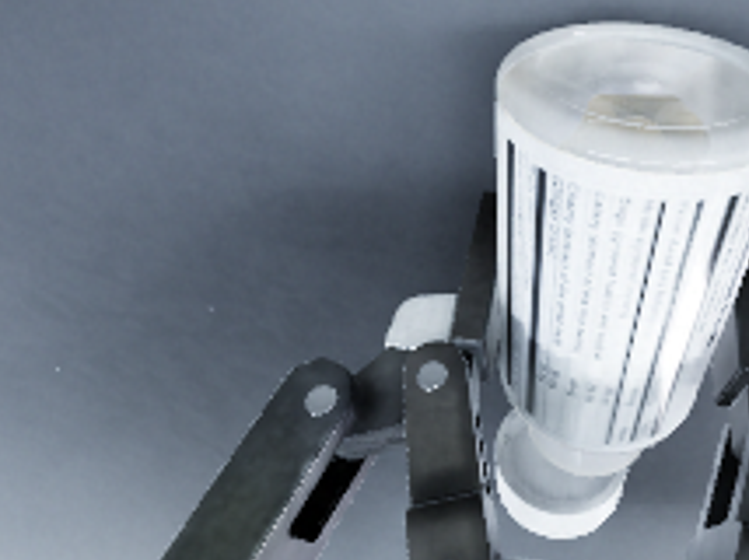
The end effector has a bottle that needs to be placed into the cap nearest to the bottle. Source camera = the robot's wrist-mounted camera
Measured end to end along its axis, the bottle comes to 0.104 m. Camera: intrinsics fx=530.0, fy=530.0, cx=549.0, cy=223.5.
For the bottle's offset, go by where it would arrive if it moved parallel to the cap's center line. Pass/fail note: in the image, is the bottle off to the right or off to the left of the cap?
Off to the right
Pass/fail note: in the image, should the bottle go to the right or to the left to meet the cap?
To the left
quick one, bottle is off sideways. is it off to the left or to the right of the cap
to the right
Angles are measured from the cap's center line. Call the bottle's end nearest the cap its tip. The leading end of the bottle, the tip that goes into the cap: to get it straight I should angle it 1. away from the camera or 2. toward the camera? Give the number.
2
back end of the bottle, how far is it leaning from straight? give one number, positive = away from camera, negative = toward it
-4°
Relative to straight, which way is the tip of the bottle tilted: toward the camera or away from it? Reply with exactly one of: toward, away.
away
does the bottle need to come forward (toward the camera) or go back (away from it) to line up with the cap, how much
forward, 2.3 mm
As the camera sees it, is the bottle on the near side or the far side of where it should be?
the far side
